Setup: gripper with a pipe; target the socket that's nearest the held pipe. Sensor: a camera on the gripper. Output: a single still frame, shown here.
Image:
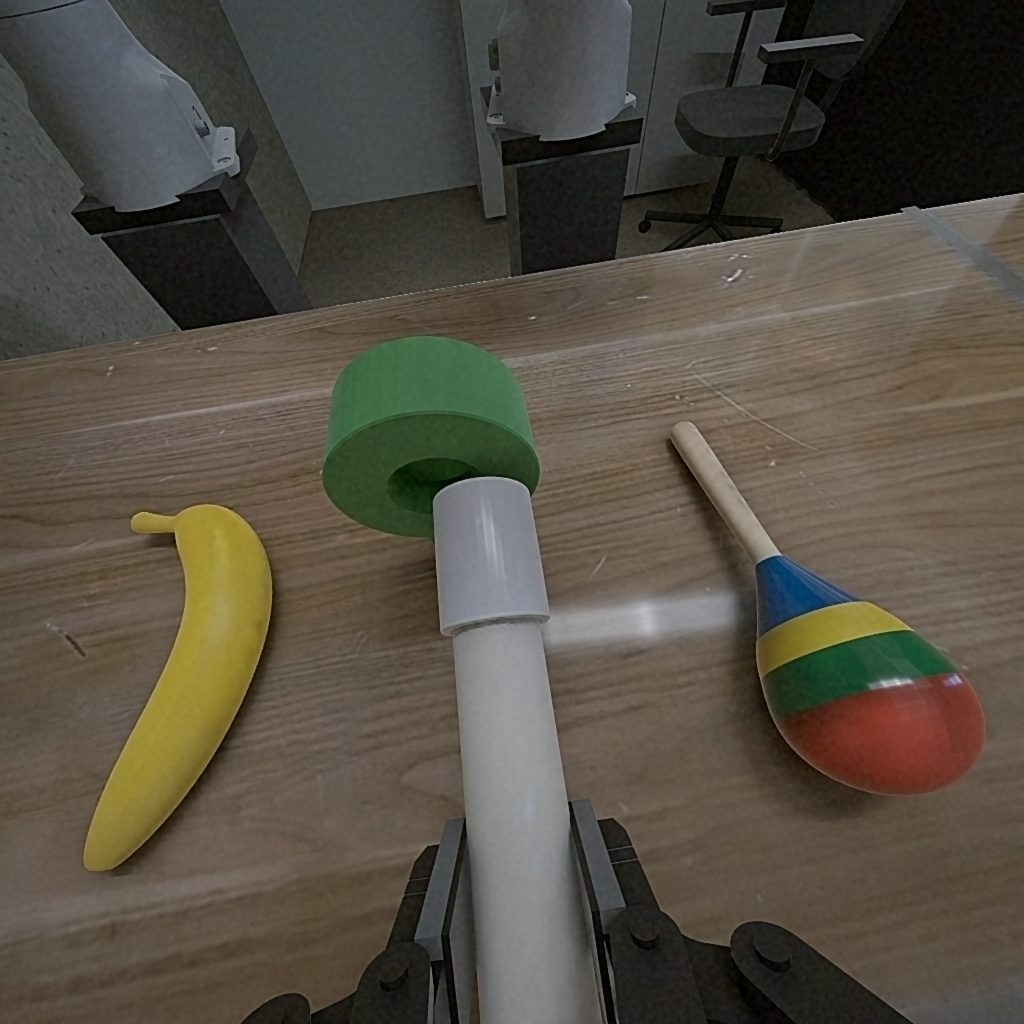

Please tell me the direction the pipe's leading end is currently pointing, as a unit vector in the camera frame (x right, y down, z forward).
[-0.13, -0.91, 0.40]

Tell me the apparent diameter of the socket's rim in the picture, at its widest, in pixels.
99

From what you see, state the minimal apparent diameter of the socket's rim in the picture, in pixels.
56

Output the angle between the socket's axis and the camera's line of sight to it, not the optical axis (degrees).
55

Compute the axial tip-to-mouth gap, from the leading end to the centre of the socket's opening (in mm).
7

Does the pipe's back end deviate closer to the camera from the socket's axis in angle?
No

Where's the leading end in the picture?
x=481, y=499

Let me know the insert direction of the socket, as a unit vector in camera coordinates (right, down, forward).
[-0.15, -0.85, 0.51]

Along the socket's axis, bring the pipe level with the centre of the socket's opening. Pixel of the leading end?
x=479, y=484

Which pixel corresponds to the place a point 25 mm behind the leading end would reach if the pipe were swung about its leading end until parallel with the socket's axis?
x=490, y=564

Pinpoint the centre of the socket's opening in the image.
x=437, y=488

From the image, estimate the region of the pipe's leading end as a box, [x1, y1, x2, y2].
[432, 475, 529, 519]
